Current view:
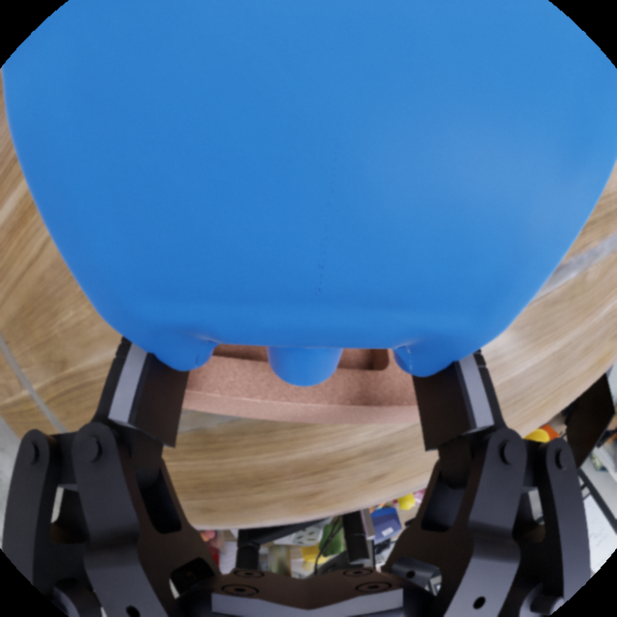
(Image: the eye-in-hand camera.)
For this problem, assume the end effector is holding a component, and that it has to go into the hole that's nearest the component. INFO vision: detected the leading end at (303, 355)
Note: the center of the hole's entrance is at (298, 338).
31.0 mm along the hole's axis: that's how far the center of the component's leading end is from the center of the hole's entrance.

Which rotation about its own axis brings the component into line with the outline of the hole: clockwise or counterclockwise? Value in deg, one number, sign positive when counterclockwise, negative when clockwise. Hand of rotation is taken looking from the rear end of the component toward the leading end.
-1

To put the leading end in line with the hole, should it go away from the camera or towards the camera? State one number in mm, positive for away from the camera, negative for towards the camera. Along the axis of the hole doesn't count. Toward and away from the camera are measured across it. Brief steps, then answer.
Leading end at (303, 355), hole at (298, 338)
Gap along the axis ≈ 31.0 mm
Pushed straight in, it lands at (291, 395)
Its miss has a component of 56.8 px towards the camera
Scale that way ≈ 2.23 px/mm
Offset = 56.8 / 2.23 = 25.5 mm
Answer: 25.5
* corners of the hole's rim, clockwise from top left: (211, 304), (382, 323), (391, 371), (197, 353)
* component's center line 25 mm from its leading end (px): (310, 292)
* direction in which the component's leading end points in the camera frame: [-0.07, 0.64, 0.77]
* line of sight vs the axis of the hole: 34 deg
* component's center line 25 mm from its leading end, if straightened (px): (321, 293)
